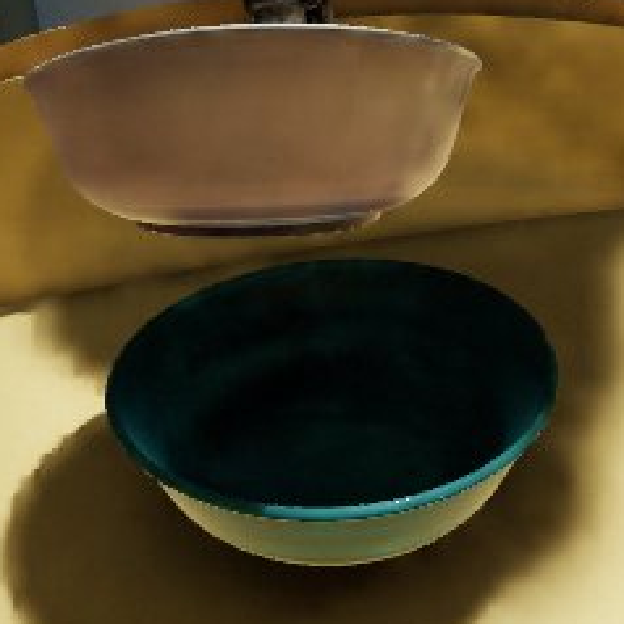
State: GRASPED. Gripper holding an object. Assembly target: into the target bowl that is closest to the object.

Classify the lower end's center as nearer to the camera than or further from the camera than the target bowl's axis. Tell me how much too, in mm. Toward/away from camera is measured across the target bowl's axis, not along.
22.9 mm further
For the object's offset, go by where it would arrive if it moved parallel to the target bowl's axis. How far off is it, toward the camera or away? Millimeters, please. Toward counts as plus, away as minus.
-22.9 mm
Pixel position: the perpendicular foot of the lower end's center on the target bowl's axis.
(319, 231)
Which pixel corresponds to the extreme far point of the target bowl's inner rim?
(313, 266)
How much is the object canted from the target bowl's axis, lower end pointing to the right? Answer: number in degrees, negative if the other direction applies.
-6
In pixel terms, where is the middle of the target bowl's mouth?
(329, 344)
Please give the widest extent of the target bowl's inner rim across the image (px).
434
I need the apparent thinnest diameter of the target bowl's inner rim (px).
236
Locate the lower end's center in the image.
(258, 213)
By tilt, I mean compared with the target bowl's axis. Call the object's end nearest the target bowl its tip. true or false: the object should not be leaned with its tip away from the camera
false
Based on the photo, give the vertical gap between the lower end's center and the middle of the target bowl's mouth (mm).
30.6
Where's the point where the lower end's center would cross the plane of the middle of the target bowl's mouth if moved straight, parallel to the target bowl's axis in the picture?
(272, 312)
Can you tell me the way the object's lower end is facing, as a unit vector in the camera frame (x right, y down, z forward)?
[0.06, 0.92, 0.40]
